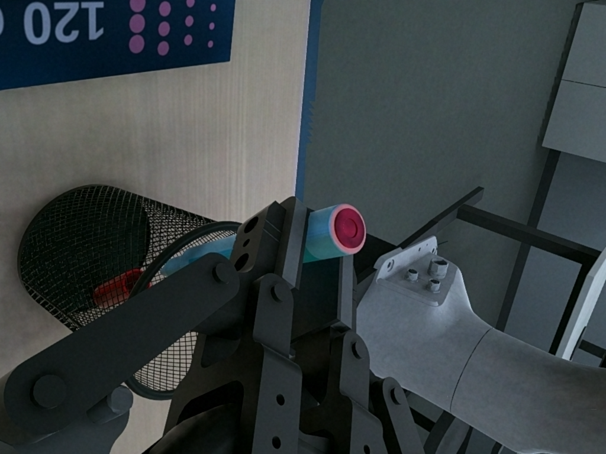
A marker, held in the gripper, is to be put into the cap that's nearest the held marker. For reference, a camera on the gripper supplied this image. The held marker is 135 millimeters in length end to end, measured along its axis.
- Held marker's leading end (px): [162, 272]
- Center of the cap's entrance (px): [137, 283]
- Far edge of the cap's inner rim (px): [148, 279]
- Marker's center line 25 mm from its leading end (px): [185, 266]
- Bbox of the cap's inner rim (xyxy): [125, 271, 149, 296]
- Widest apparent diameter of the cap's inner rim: 26 px
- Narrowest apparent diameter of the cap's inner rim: 24 px
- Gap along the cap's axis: 28.4 mm
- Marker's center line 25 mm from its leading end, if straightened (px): [188, 261]
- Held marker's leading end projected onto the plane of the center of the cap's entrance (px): [137, 282]

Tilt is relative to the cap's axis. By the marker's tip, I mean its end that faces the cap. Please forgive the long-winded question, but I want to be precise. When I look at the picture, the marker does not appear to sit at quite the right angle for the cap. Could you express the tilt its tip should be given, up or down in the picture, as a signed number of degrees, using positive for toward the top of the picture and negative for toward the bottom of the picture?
-4°

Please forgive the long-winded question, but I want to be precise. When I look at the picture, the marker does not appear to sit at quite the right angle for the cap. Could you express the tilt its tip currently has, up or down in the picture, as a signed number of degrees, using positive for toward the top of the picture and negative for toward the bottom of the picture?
+4°

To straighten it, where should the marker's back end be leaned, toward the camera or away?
It should be leaned away from the camera.
